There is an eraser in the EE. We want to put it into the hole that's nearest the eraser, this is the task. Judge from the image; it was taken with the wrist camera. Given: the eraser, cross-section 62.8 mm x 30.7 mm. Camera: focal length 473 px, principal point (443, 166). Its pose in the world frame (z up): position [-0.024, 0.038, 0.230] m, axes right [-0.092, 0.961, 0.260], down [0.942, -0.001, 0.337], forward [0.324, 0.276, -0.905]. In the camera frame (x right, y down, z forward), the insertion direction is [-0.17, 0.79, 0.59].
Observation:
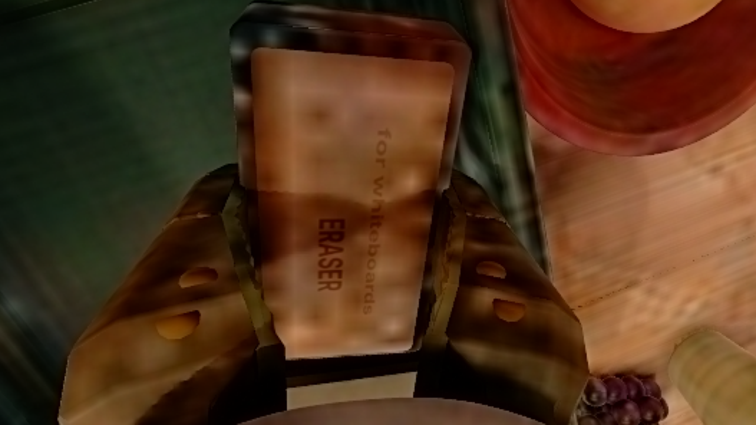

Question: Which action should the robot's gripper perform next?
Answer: Tilt the eraser's back end 8 degrees to the near side, pivoting on its leading end. Roll it 3 degrees counterclockwise, as seen from its back end. Move the eraser 5.7 mm to the far side. Then guide it straight in.
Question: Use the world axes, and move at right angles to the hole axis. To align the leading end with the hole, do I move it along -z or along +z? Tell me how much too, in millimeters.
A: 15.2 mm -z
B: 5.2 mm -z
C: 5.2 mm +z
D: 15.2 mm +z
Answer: B
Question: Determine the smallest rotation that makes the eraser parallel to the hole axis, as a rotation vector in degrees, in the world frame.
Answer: [0, 8, 0]
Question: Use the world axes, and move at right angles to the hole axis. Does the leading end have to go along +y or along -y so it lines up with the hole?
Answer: +y
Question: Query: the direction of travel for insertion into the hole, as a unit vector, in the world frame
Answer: [0.95, 0.00, -0.31]
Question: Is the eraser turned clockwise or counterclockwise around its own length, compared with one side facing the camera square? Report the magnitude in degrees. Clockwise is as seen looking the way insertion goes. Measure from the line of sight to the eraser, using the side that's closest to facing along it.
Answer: 3 degrees counterclockwise
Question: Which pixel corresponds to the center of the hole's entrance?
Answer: (344, 324)
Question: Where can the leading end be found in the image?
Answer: (340, 327)
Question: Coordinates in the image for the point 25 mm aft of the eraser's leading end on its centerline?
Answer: (342, 280)
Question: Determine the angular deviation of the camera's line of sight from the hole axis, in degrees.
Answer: 35
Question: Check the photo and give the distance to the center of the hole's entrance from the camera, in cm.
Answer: 21.6 cm
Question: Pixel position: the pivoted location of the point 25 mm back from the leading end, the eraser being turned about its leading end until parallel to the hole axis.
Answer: (343, 287)
